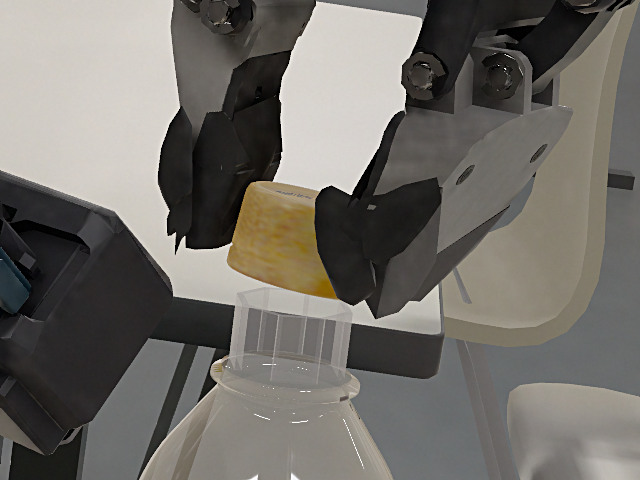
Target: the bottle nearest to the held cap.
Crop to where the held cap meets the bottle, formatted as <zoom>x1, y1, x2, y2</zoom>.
<zoom>180, 170, 380, 370</zoom>
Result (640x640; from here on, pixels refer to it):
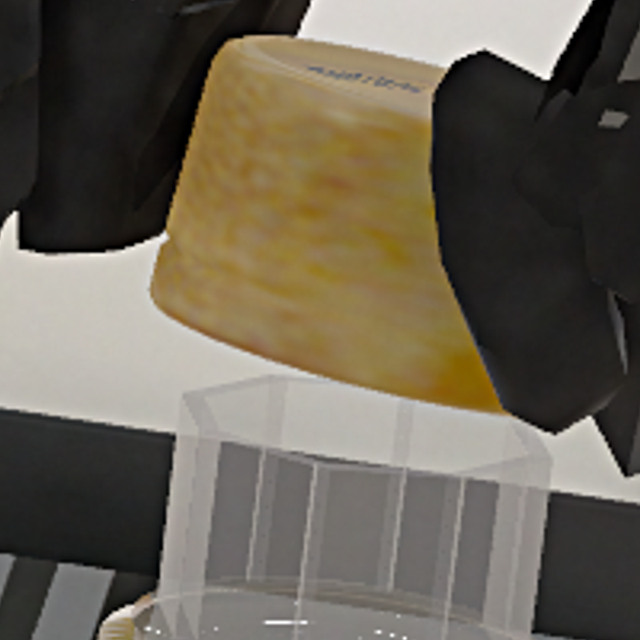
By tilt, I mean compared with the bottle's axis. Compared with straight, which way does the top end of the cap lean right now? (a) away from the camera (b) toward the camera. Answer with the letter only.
a
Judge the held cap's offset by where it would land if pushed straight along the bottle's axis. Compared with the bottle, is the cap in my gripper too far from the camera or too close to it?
It's too far from the camera.
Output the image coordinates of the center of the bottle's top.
(365, 424)
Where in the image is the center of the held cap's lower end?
(371, 354)
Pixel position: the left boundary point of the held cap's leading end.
(146, 296)
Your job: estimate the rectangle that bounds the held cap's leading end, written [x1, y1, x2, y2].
[147, 287, 596, 422]
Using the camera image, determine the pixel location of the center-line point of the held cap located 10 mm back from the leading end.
(411, 201)
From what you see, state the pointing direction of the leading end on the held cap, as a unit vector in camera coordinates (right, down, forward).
[-0.25, 0.96, 0.13]
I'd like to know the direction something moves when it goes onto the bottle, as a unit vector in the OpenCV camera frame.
[-0.13, 0.96, 0.23]
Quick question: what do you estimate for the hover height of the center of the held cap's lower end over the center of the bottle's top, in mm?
3.2 mm
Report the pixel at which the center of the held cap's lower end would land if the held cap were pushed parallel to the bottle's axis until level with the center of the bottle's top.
(365, 403)
